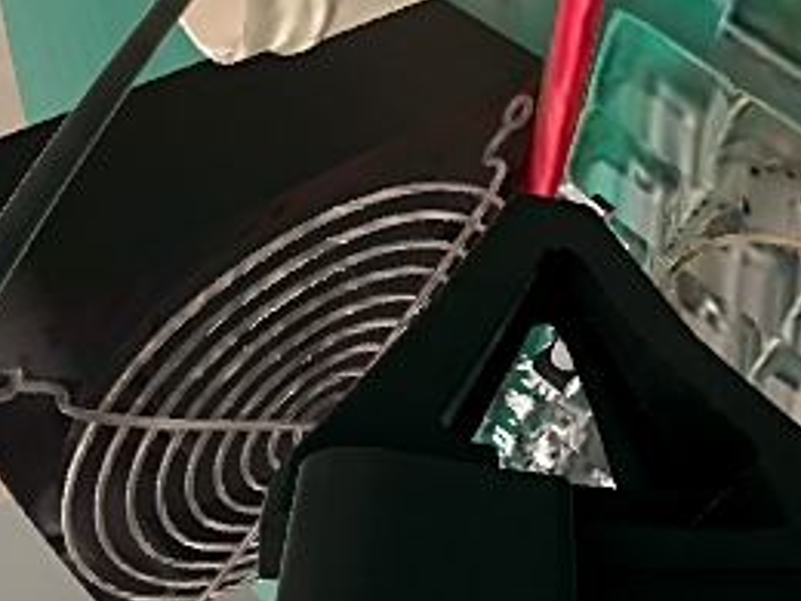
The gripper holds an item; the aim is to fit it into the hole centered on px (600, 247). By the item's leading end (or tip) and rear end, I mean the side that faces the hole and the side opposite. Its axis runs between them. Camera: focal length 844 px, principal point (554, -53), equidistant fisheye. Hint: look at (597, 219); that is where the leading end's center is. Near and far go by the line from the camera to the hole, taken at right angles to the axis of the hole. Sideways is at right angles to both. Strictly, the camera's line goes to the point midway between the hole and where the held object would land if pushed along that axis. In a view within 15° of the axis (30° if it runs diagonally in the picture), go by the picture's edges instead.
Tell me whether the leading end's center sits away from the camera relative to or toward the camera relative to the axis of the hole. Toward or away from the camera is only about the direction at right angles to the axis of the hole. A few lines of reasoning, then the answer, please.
Leading end at (597, 219), hole at (600, 247)
Gap along the axis ≈ 3.8 mm
Pushed straight in, it lands at (610, 209)
Its miss has a component of 31.6 px toward the camera
Scale that way ≈ 3.41 px/mm
Offset = 31.6 / 3.41 = 9.3 mm
Final answer: Toward
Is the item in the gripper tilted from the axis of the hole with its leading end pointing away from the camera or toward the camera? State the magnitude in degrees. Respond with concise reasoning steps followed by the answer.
If it were straight, the item would be seen about 51° from end-on
It's seen about 44° from end-on
Its rear end leans 51 - 44 = 7° toward the camera, so its leading end points away from the camera
Final answer: 7° away
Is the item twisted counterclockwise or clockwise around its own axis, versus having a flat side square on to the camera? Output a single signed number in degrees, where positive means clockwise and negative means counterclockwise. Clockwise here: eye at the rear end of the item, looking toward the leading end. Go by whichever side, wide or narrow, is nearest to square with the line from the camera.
-23
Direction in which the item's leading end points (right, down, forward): [0.62, -0.13, 0.77]
